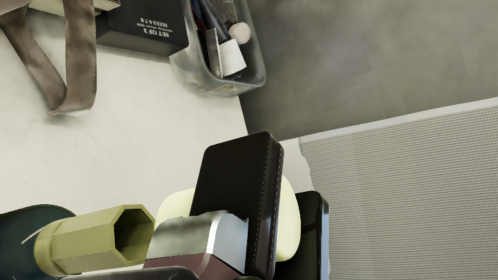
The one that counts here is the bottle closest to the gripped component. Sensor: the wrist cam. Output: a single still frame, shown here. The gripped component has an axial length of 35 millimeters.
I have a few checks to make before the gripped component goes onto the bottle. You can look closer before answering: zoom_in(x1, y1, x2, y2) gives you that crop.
zoom_in(20, 10, 290, 280)
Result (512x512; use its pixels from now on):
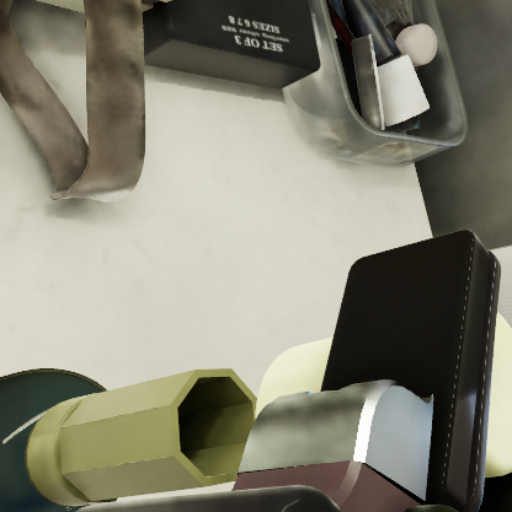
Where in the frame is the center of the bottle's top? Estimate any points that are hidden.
(218, 425)
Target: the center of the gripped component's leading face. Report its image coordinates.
(305, 421)
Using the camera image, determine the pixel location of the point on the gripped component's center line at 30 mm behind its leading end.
(468, 391)
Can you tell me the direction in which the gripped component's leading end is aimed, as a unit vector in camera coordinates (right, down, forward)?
[-0.86, 0.25, 0.45]
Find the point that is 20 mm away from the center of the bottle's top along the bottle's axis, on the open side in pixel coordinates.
(305, 410)
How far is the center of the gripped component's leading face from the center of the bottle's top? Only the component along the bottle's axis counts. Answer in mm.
17.6 mm
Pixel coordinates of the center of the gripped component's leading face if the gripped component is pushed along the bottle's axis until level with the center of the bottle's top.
(230, 434)
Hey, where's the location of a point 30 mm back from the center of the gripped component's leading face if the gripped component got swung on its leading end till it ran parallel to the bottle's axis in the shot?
(463, 394)
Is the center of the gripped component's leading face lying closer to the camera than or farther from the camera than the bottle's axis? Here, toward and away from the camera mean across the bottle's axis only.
farther
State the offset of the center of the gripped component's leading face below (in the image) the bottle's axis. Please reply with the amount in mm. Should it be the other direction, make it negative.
+1.8
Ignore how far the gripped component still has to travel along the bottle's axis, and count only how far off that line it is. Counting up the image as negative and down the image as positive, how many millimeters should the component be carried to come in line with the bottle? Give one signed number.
-1.8 mm
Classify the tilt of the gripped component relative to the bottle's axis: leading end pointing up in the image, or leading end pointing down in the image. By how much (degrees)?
down, 1 degree
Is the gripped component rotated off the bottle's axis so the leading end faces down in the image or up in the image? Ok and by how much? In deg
down, 1 degree
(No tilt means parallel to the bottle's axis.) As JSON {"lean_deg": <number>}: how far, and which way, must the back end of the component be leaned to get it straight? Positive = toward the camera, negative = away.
{"lean_deg": 3}
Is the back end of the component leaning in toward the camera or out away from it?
away
